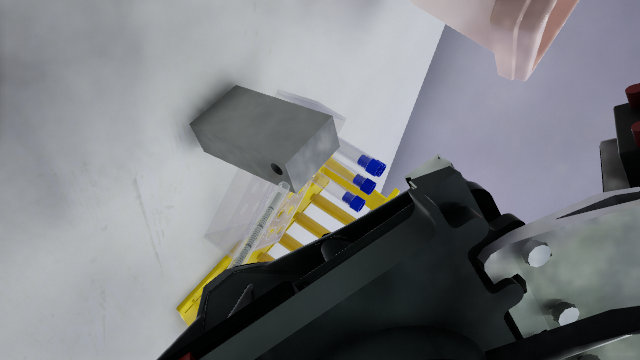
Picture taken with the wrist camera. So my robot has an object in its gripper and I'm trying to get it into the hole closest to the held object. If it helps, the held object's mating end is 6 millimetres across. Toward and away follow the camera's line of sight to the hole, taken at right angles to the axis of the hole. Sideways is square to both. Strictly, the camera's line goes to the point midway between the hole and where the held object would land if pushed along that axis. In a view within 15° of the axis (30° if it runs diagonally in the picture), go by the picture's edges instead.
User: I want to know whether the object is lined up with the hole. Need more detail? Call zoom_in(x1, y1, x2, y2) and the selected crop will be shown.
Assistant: zoom_in(230, 150, 330, 250)
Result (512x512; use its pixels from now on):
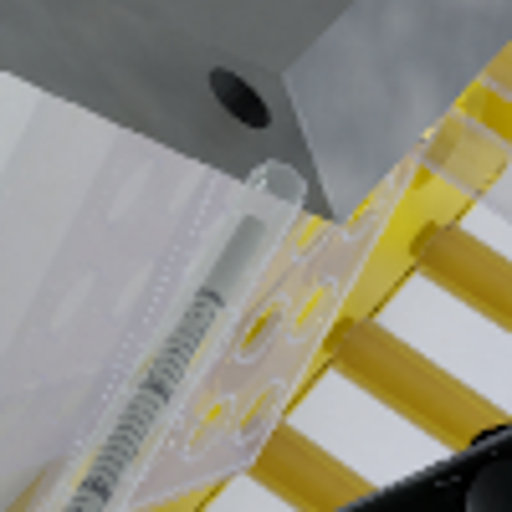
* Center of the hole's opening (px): [239, 98]
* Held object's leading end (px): [284, 175]
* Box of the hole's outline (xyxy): [208, 68, 270, 128]
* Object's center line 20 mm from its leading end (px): [205, 307]
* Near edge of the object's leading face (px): [296, 161]
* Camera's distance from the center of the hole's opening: 24.3 cm
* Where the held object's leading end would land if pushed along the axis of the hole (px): [301, 157]
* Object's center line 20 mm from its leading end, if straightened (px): [157, 310]
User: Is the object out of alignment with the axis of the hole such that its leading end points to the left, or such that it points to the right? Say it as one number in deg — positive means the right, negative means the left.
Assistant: -9
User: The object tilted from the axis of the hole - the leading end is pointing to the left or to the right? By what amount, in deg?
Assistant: Left, 9°
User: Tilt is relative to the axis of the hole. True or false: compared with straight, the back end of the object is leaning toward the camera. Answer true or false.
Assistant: true
